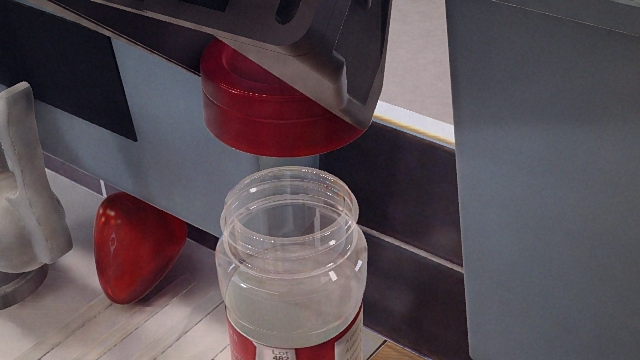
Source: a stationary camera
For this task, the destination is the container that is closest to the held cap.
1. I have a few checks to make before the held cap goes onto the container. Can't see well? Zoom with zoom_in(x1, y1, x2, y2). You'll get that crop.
zoom_in(210, 30, 460, 280)
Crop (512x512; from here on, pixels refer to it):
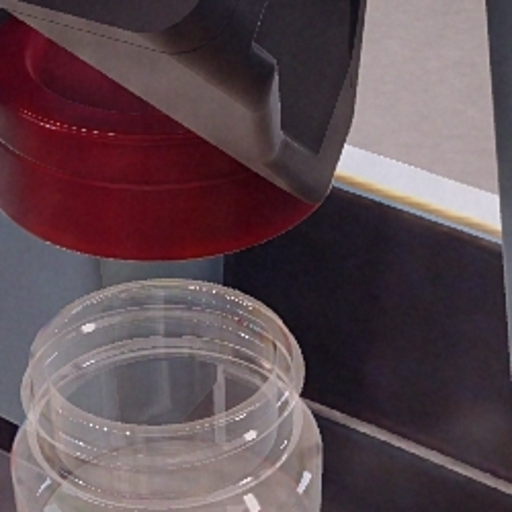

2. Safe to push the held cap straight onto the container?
Yes. It's lined up and straight, so slide it straight on.
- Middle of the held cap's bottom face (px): (161, 167)
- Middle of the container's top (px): (160, 351)
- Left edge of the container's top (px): (26, 358)
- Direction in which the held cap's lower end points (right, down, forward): [0.01, 0.82, 0.57]
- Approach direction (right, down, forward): [0.02, 0.82, 0.57]
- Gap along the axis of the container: 30.1 mm
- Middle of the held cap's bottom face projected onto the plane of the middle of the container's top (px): (170, 355)
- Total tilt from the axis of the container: 1 deg
